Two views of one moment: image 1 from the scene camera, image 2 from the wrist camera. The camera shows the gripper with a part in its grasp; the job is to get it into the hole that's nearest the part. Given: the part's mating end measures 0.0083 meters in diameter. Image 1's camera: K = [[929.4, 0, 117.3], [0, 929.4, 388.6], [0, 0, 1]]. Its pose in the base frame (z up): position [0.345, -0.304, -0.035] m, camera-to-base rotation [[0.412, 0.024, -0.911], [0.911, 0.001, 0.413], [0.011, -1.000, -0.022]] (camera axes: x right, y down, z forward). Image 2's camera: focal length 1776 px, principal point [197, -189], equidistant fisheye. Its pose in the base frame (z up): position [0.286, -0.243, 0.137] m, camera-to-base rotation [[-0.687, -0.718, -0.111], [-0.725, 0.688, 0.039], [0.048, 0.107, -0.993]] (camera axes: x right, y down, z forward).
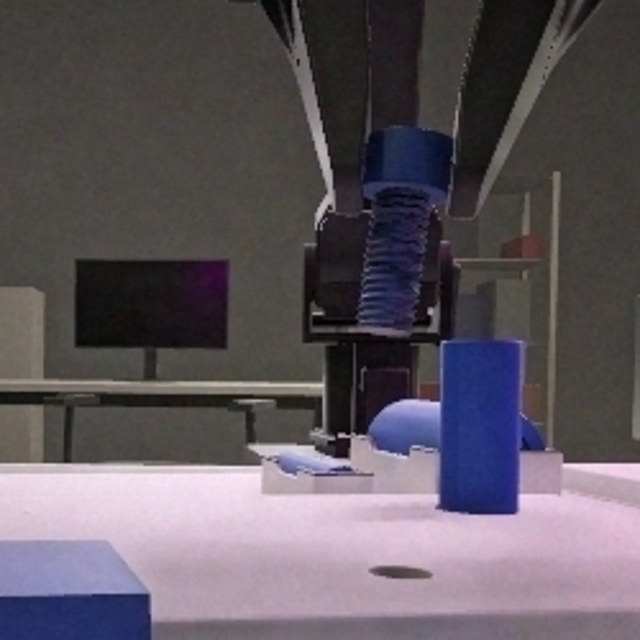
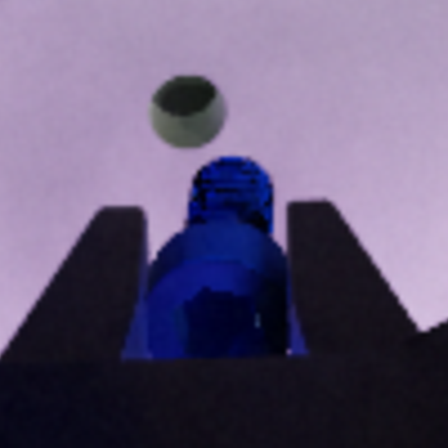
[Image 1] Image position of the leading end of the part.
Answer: [384, 331]
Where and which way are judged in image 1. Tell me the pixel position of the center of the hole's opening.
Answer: [401, 571]
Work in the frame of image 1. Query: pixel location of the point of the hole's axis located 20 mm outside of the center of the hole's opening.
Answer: [403, 435]
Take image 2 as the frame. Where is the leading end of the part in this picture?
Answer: [232, 192]
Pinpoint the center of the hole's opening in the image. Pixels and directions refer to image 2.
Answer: [187, 112]
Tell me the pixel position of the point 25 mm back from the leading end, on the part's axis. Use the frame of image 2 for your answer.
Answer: [215, 312]
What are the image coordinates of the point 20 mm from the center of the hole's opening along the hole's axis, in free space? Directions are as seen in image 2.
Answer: [195, 163]
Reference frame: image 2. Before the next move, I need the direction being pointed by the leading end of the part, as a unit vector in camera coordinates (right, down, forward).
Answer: [0.07, -0.21, 0.97]
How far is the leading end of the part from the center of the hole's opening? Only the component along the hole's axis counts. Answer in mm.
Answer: 35.2 mm
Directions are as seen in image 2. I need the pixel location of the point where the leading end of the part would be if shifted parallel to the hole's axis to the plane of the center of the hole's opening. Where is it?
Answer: [212, 97]
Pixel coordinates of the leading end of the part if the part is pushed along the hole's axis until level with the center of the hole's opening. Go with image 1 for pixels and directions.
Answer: [380, 572]
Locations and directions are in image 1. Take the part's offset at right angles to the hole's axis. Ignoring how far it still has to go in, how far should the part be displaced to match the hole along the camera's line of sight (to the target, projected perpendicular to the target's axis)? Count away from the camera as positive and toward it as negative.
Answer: +1.6 mm
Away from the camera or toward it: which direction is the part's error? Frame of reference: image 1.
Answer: Toward the camera.
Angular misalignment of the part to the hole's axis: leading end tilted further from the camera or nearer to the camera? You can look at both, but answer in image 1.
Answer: nearer
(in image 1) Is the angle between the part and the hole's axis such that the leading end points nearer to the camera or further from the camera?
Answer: nearer
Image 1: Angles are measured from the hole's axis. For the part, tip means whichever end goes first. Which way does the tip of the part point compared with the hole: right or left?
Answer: Left
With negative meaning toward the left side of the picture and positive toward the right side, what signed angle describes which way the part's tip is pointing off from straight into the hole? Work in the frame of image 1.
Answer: -7.3°
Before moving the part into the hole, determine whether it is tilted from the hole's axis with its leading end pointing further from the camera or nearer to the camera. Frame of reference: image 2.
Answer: nearer
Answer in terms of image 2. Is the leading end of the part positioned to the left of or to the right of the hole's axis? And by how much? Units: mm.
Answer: right, 3.1 mm
